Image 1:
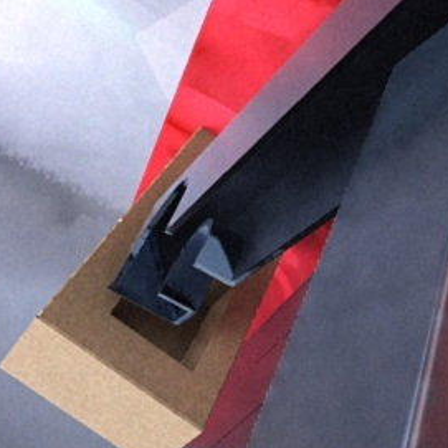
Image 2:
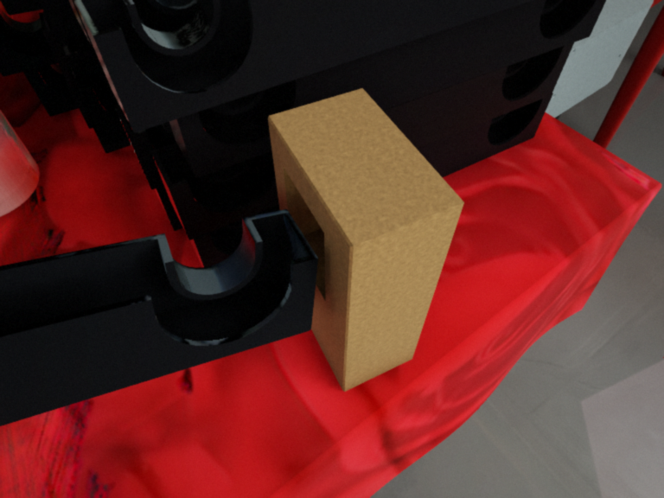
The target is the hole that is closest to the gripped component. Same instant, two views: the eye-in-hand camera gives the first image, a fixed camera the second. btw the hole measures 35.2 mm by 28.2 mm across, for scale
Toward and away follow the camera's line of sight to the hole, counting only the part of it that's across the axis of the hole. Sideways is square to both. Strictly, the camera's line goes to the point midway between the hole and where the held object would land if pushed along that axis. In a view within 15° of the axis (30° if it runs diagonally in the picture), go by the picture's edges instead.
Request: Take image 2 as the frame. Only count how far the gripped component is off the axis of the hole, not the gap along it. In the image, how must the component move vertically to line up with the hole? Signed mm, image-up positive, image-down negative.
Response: +8.8 mm
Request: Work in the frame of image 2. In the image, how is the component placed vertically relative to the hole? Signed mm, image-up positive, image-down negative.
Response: -8.8 mm
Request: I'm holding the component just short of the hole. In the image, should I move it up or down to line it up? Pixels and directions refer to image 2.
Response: up
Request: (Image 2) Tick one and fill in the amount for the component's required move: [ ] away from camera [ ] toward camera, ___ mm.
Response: Away from camera, 5.0 mm
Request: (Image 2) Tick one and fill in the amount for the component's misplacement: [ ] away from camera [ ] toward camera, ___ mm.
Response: Toward camera, 5.0 mm
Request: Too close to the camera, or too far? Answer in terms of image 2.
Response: Too close.
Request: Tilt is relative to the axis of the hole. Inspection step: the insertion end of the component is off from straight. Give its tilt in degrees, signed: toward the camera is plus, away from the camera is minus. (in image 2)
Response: -7°
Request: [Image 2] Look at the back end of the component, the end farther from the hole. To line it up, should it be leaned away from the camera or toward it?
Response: Away
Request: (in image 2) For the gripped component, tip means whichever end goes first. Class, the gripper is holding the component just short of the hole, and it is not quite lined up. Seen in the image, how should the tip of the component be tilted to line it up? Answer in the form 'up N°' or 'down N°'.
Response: up 7°
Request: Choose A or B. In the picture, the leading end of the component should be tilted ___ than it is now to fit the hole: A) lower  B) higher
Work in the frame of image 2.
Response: B
